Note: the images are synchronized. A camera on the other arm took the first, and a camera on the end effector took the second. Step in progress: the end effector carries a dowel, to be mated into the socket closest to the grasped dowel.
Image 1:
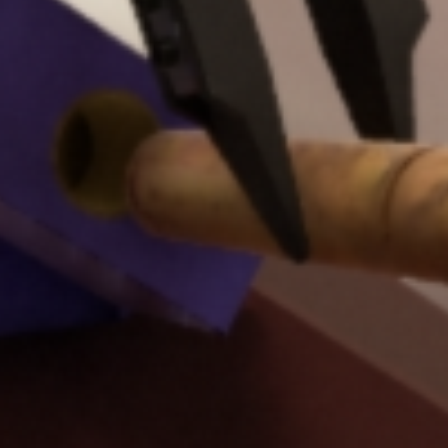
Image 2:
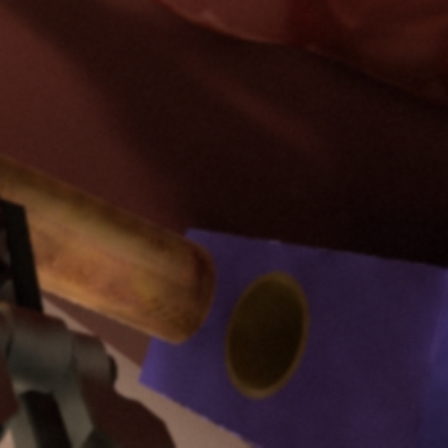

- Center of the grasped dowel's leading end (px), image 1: (170, 184)
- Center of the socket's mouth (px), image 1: (109, 154)
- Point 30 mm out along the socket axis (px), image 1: (171, 161)
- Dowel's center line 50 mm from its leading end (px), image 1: (284, 197)
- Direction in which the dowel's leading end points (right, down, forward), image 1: [-0.47, -0.26, 0.84]
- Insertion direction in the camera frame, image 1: [-0.48, -0.27, 0.84]
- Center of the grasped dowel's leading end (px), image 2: (187, 293)
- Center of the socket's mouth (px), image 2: (264, 332)
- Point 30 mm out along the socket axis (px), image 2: (154, 283)
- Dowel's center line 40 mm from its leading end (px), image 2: (40, 228)
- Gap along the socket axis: 16.1 mm
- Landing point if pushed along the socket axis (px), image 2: (243, 319)
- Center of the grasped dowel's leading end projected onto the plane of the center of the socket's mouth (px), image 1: (138, 180)

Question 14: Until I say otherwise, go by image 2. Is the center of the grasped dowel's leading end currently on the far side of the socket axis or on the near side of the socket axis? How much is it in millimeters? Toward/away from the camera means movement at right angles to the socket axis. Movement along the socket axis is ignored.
Far side, 9.0 mm

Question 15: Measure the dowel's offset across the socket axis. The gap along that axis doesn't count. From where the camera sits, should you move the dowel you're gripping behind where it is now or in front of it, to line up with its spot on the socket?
In front

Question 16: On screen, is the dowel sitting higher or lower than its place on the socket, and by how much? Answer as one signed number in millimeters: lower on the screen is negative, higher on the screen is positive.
+0.9 mm
